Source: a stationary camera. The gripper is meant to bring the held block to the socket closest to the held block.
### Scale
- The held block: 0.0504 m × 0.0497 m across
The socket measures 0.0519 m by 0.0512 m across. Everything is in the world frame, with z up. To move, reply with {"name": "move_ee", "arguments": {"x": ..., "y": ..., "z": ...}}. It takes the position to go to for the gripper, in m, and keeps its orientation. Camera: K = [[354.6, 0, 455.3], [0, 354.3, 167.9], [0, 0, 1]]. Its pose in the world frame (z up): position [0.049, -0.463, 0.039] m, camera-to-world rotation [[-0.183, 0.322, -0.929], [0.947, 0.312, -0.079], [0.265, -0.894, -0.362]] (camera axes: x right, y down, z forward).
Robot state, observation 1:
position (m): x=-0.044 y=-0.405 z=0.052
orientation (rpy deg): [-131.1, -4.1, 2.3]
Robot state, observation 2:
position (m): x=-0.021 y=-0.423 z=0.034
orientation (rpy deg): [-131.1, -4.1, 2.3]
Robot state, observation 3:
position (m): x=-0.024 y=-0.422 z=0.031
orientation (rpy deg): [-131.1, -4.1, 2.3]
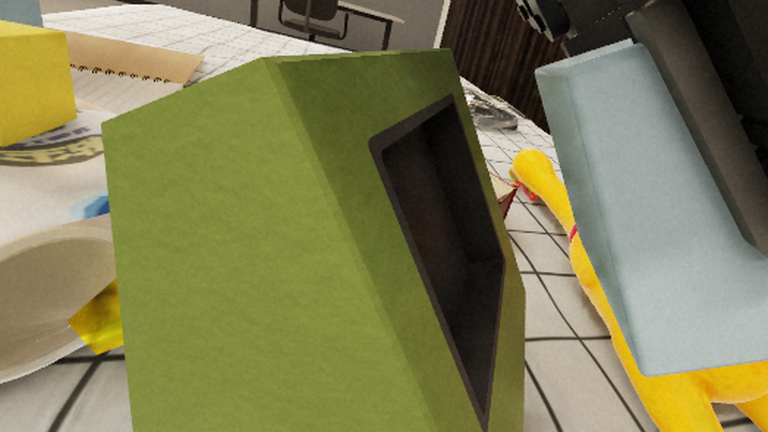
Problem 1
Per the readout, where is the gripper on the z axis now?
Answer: 0.031 m
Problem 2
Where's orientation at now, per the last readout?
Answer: [-131.1, -4.1, 2.3]
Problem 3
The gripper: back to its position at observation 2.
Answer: {"name": "move_ee", "arguments": {"x": -0.021, "y": -0.423, "z": 0.034}}
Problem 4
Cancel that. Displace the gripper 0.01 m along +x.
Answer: {"name": "move_ee", "arguments": {"x": -0.014, "y": -0.422, "z": 0.031}}
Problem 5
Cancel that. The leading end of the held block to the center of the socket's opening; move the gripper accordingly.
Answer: {"name": "move_ee", "arguments": {"x": -0.023, "y": -0.441, "z": 0.014}}
